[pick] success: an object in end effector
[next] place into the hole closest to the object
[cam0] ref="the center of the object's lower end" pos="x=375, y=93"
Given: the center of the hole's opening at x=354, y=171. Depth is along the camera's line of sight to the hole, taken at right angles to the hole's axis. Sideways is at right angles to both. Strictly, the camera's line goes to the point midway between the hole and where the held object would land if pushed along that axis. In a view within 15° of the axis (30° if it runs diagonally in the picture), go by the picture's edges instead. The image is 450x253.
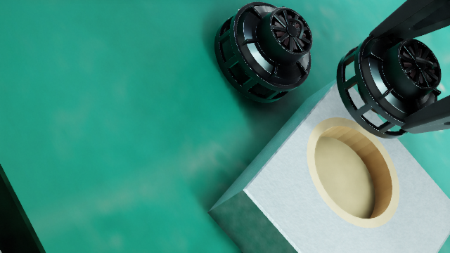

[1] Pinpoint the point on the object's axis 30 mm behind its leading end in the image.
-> x=427, y=59

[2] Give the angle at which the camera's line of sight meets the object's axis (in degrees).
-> 50.0 degrees

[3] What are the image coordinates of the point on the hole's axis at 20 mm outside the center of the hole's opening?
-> x=387, y=151

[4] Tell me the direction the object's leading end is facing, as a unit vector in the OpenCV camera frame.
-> [-0.57, 0.41, 0.71]

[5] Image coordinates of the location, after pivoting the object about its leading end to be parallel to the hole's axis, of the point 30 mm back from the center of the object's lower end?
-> x=428, y=59

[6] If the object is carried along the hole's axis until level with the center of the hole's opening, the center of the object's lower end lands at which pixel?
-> x=341, y=115

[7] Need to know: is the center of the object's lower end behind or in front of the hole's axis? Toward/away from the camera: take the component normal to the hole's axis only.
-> behind

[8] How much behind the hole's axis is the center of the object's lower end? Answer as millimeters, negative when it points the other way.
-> 11.5

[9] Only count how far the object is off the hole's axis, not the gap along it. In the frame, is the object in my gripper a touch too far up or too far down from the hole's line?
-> up

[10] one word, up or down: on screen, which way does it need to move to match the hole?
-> down
